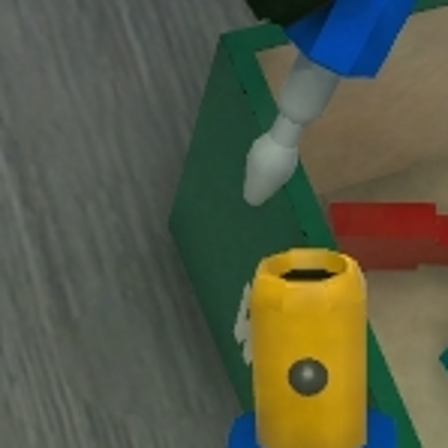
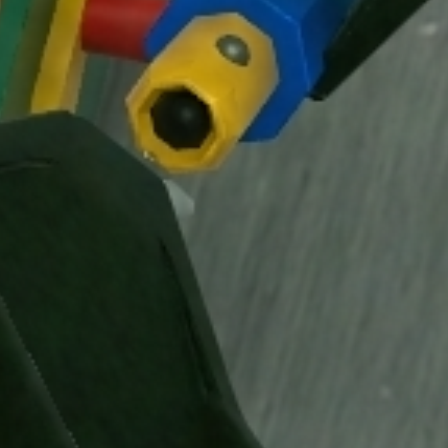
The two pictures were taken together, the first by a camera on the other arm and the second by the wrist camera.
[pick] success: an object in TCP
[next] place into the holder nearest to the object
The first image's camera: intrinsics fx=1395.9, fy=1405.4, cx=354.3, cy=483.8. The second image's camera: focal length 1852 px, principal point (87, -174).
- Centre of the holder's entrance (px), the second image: (176, 124)
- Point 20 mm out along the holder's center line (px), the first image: (297, 50)
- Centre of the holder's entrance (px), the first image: (308, 266)
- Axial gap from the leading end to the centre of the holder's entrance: 5.4 mm
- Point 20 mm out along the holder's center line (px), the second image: (111, 212)

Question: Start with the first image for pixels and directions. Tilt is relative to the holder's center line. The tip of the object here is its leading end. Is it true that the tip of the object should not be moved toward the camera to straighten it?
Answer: No

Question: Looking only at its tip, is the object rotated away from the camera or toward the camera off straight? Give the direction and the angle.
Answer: Away from the camera, 14°
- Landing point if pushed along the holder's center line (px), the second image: (203, 184)

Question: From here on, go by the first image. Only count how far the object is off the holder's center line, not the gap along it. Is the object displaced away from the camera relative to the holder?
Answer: Yes
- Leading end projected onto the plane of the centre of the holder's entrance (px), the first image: (254, 255)

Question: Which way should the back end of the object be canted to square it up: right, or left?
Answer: It should be canted left.

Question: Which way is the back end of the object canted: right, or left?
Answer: It's canted right.
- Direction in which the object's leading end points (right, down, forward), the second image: [0.57, 0.23, 0.79]
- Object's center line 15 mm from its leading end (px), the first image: (319, 67)
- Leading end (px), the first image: (251, 201)
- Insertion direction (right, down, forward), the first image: [0.03, 0.87, 0.49]
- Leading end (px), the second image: (187, 207)
